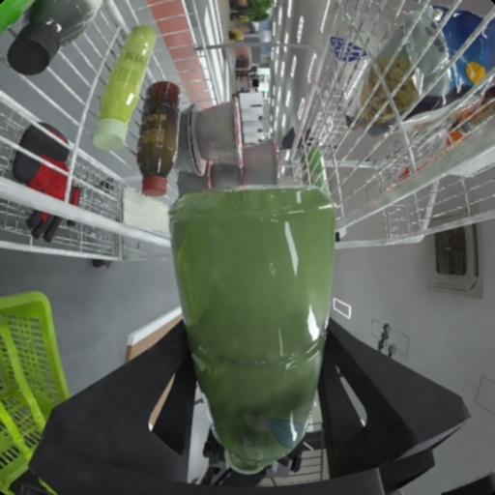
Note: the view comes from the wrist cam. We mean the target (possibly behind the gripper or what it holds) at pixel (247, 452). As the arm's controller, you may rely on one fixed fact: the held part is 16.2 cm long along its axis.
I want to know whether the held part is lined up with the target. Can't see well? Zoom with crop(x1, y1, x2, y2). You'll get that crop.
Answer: crop(160, 335, 320, 495)
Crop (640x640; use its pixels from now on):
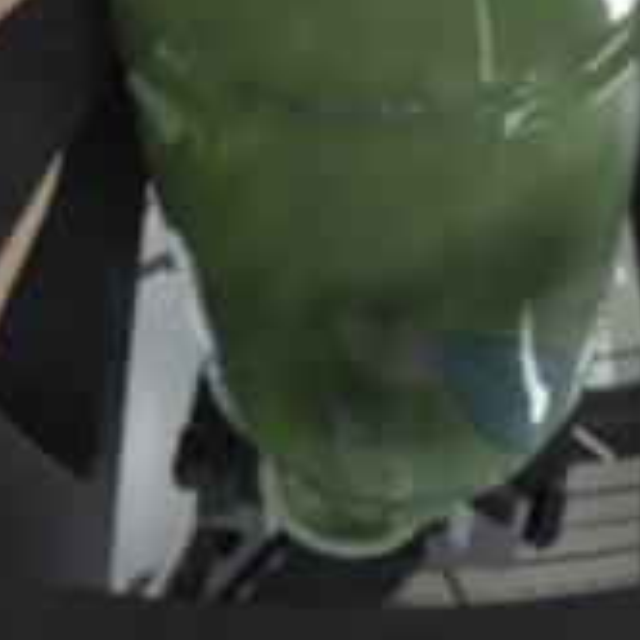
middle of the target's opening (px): (350, 471)
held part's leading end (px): (403, 464)
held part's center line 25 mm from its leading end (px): (401, 401)

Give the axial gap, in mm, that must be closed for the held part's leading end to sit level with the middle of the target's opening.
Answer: Hard to tell when looking along the axis: roughly 0 to 16 mm. A side view would help.
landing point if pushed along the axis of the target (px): (403, 470)

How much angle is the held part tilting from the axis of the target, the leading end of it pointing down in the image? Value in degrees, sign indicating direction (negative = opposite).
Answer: 14

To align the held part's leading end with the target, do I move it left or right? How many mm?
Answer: left, 9.1 mm

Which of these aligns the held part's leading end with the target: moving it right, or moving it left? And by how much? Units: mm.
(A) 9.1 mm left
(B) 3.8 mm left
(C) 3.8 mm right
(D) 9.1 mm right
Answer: A
